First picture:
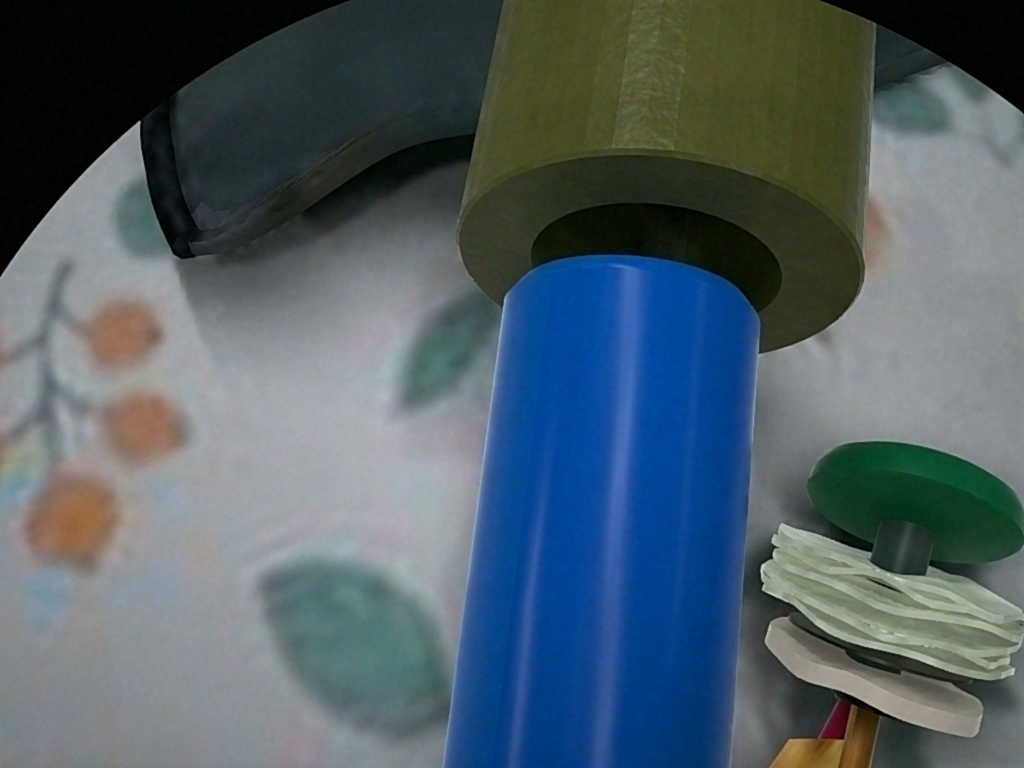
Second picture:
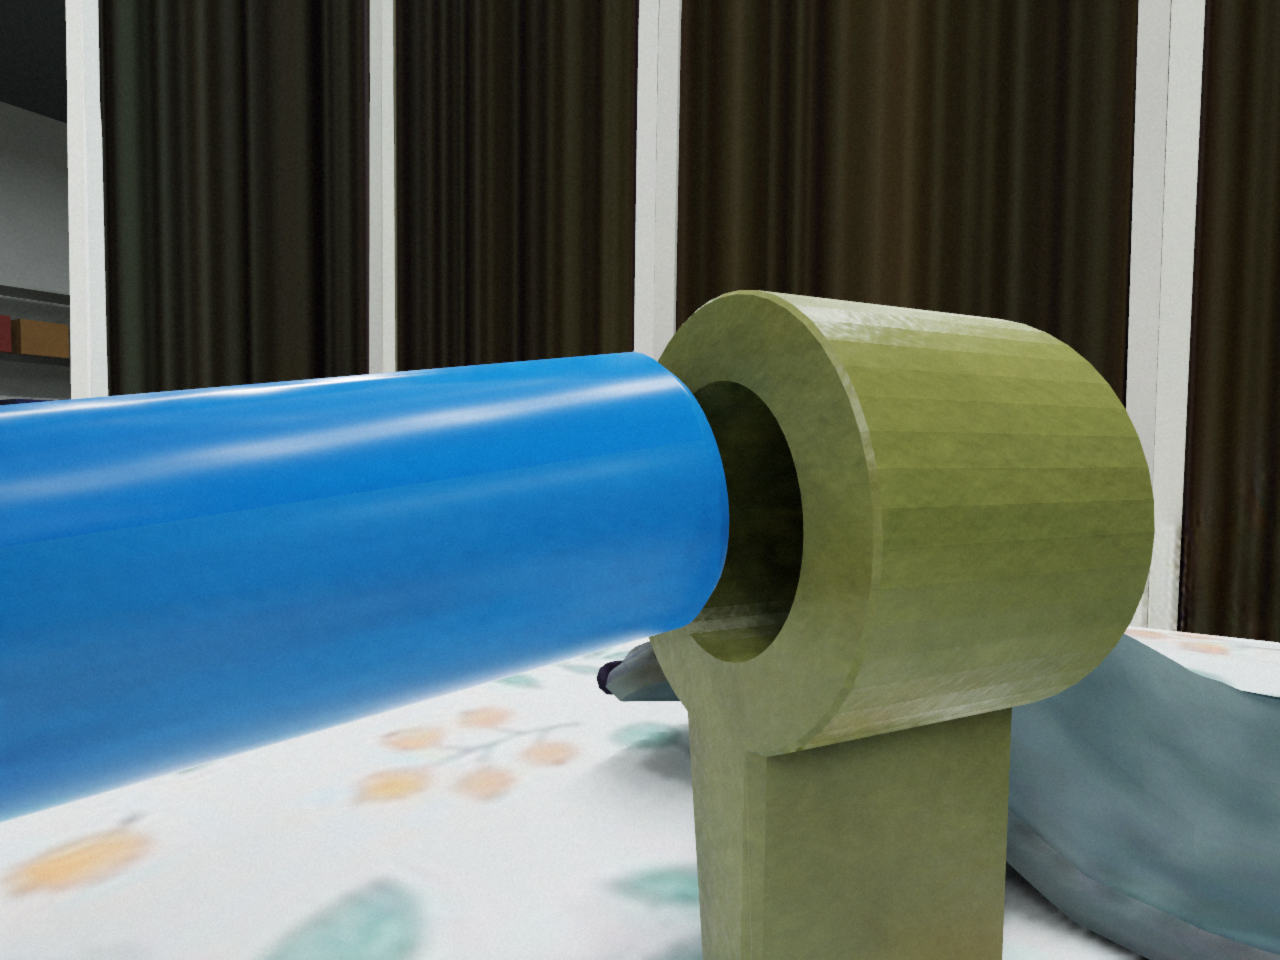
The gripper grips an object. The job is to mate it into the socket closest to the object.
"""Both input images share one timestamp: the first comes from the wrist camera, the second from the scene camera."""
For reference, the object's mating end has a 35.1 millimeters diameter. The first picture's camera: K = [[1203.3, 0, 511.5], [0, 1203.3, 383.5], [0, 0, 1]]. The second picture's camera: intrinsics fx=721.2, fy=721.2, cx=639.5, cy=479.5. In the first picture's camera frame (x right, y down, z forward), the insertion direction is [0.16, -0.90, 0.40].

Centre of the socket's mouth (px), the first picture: (654, 272)
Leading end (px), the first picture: (632, 298)
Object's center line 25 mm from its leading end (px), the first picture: (614, 475)
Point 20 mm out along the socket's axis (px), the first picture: (638, 399)
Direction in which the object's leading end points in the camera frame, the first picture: [0.12, -0.96, 0.27]
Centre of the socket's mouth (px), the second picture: (716, 520)
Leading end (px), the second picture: (660, 488)
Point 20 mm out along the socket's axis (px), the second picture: (569, 525)
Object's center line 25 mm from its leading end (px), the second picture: (467, 523)
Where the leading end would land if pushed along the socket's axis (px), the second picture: (706, 487)
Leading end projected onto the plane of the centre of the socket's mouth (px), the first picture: (638, 255)
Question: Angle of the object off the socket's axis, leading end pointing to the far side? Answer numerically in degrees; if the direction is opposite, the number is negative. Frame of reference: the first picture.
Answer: -8
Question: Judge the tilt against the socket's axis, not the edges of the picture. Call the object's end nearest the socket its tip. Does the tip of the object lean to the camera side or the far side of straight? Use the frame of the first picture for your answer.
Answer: It leans to the camera side, by 8°.
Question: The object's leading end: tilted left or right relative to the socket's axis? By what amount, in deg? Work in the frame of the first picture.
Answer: 2° left
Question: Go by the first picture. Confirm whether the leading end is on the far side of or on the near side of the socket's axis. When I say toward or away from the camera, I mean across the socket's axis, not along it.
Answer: Near side
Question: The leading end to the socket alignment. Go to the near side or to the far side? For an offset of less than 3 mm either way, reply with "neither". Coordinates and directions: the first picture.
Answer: Far side
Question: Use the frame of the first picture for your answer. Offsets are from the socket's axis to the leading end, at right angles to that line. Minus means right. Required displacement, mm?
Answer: -3 mm
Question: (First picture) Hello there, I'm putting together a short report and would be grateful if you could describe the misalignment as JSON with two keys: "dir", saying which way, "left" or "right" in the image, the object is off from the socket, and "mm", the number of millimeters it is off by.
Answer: {"dir": "left", "mm": 3}
